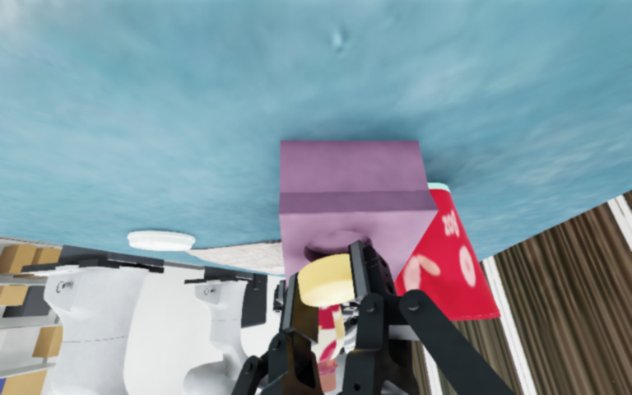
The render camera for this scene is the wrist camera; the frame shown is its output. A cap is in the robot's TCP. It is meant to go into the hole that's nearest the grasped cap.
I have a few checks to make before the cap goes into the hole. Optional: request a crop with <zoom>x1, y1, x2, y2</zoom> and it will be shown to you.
<zoom>240, 200, 410, 370</zoom>
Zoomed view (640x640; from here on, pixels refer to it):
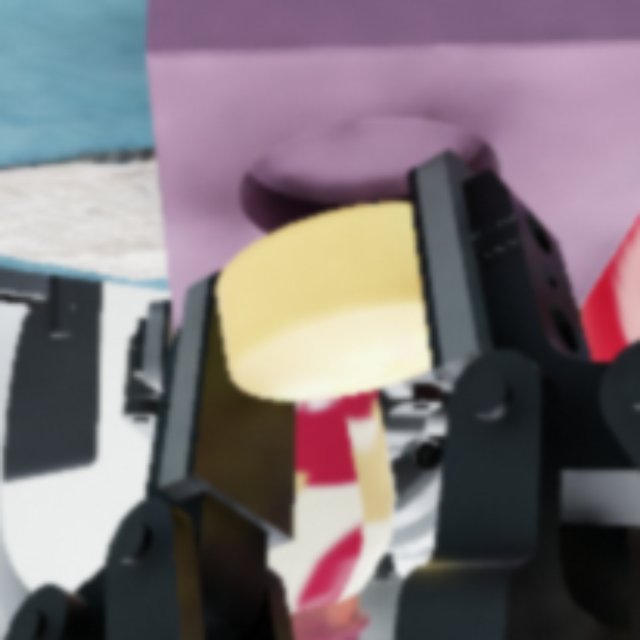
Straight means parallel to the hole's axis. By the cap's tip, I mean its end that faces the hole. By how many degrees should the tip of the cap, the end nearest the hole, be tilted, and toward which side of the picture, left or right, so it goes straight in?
7.6° to the right
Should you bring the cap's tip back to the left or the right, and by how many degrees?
The right, 7.6°
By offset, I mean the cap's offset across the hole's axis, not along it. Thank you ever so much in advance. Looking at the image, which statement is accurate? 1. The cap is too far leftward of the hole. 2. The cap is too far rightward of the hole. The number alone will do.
1
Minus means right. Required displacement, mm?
-6.8 mm
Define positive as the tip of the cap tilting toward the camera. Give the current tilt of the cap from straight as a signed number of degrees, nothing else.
3.9
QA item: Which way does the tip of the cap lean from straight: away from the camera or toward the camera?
The tip leans 3.9° toward the camera.
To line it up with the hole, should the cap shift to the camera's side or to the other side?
the other side
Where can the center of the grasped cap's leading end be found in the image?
(336, 255)
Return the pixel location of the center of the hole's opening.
(370, 190)
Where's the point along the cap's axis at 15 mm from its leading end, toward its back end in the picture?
(359, 347)
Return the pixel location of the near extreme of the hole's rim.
(363, 116)
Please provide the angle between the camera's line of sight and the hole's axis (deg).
60.2 degrees
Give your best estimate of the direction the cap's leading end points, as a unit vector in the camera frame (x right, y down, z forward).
[-0.20, -0.76, 0.62]
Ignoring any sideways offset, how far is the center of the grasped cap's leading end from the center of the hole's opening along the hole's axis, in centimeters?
1.24 cm
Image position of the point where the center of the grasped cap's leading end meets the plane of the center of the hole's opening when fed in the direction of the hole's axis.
(328, 187)
